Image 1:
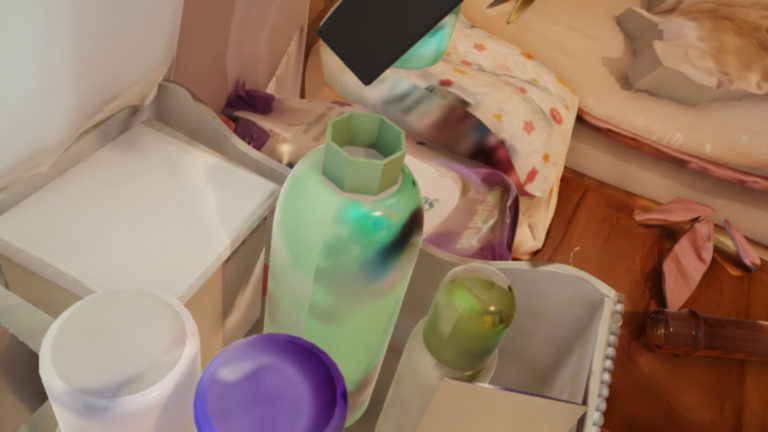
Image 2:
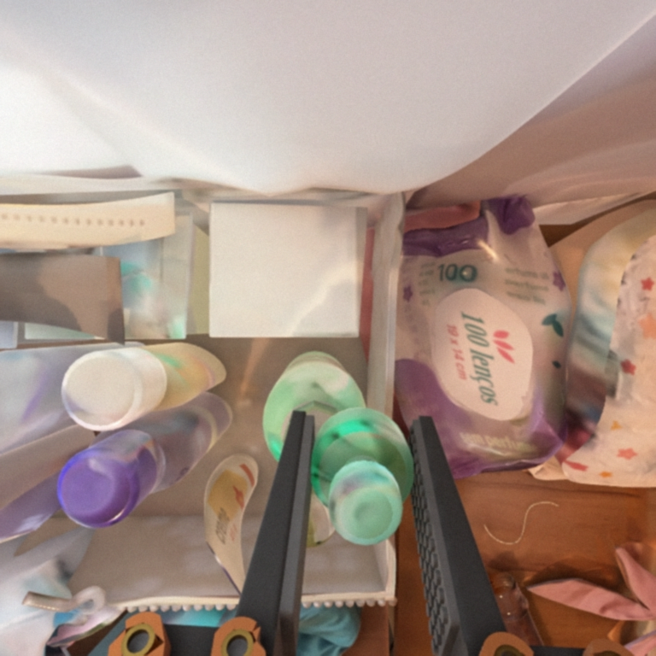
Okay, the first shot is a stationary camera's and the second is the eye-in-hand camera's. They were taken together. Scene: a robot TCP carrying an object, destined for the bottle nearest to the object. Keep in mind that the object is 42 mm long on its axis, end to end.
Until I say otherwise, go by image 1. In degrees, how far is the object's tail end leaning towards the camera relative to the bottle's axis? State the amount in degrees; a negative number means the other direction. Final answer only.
+5

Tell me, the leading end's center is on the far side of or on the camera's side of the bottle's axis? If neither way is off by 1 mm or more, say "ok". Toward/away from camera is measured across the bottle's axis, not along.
far side

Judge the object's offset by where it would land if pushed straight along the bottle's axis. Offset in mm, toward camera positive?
-16 mm

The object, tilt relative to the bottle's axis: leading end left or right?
left
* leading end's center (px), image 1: (395,36)
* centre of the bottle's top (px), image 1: (366,135)
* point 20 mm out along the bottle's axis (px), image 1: (377,84)
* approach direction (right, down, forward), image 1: [-0.18, 0.70, 0.69]
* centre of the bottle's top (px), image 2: (315,439)
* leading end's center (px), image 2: (359,453)
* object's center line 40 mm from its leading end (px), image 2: (365,509)
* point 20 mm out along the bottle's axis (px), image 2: (316,453)
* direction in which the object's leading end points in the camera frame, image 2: [0.04, -0.07, 1.00]
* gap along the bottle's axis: 29 mm
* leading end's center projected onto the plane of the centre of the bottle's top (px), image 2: (352,433)
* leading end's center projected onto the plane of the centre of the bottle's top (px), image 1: (379,111)

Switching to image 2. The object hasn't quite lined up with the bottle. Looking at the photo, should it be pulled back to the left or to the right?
It should be pulled back to the left.
